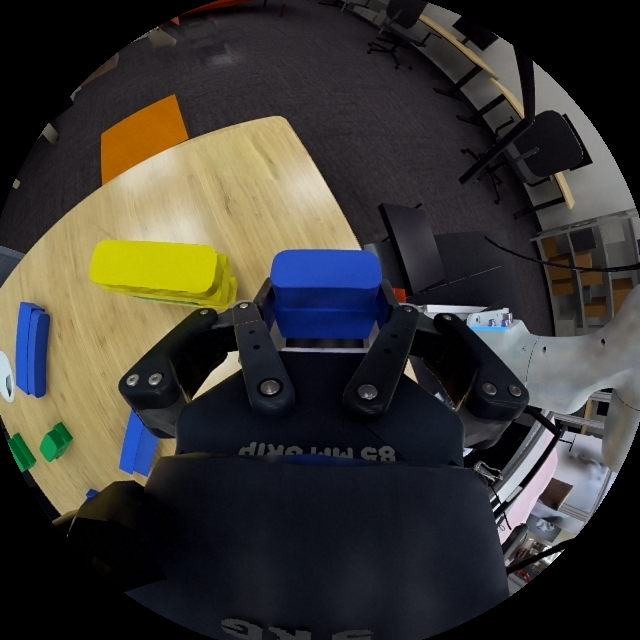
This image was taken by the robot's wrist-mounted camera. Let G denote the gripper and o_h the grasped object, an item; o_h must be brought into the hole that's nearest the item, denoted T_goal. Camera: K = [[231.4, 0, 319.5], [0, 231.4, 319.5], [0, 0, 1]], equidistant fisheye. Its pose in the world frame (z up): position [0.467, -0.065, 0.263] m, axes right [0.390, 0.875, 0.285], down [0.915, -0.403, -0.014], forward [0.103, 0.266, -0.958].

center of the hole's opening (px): (325, 327)
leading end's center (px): (325, 319)
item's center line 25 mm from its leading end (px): (325, 300)
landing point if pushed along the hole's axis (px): (325, 323)
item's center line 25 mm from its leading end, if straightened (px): (326, 299)

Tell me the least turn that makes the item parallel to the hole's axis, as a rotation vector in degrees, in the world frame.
[-2, -3, -1]

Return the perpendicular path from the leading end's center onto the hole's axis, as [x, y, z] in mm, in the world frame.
[2.6, -1.9, 1.8]

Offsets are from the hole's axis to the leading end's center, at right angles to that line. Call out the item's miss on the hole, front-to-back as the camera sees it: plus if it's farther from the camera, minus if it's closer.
+3.6 mm

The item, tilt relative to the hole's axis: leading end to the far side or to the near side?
far side

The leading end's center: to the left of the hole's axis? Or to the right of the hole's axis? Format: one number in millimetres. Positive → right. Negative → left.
0.0

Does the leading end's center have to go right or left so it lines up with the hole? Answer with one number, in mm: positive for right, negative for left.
0.0
